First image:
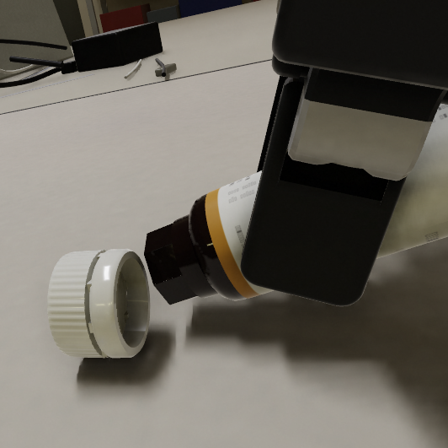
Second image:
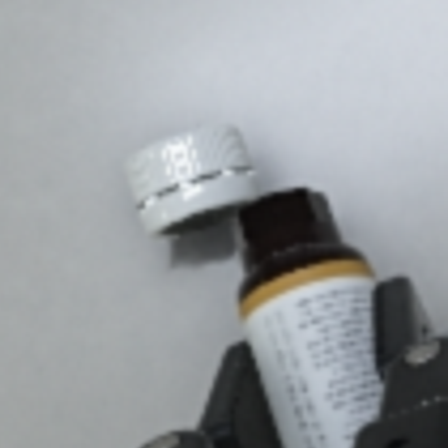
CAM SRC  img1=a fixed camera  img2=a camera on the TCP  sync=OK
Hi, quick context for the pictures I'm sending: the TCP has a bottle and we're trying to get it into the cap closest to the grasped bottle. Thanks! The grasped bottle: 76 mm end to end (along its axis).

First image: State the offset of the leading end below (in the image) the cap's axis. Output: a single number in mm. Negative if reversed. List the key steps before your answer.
Leading end at [164, 268], cap at [133, 302]
Gap along the axis ≈ 3.6 mm
Pushed straight in, it lands at [149, 269]
Its miss has a component of 32.7 px up in the image
Scale that way ≈ 4.59 px/mm
Offset = 32.7 / 4.59 = 7.1 mm
=> -7.1

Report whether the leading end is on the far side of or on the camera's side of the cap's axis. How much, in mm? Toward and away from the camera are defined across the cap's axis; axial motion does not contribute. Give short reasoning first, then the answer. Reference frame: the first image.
The first image: leading end at [164, 268], cap at [133, 302]
The second image: leading end at [278, 212], cap at [206, 219]
Let g be the gap along the axis, d the offset away from the first image's camera, and s the offset downward in the first image
s ≈ -7.1 mm
In the first image it looks 7.2 mm out along the axis: 0.93 g + 0.36 d + 0.01 s = 7.2
In the second image it looks 12.5 mm across the axis (right is positive): 0.96 d - 0.26 s = 12.5
Solving: g = 3.5 mm, d = 11.1 mm
=> Far side, 11.1 mm

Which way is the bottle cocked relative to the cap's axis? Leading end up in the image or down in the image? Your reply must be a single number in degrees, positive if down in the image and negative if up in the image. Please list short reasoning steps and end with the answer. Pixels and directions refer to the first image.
Leading end at [164, 268]
50 mm back along its center line: [393, 185]
If it were straight, that would be at [409, 256]
The difference has a component of 68.9 px up in the image
At about 5.21 px/mm, that's 68.9 / 5.21 = 13.2 mm
Its tail end leans asin(13.2 / 50) = 15° that way, so its leading end points down in the image
=> 15

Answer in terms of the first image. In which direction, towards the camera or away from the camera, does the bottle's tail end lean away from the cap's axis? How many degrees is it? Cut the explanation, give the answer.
Towards, 7 degrees
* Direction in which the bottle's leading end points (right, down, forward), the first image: [-0.84, 0.35, 0.42]
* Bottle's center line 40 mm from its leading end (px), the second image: [350, 417]
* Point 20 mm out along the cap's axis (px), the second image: [242, 321]
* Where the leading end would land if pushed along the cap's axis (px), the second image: [271, 193]
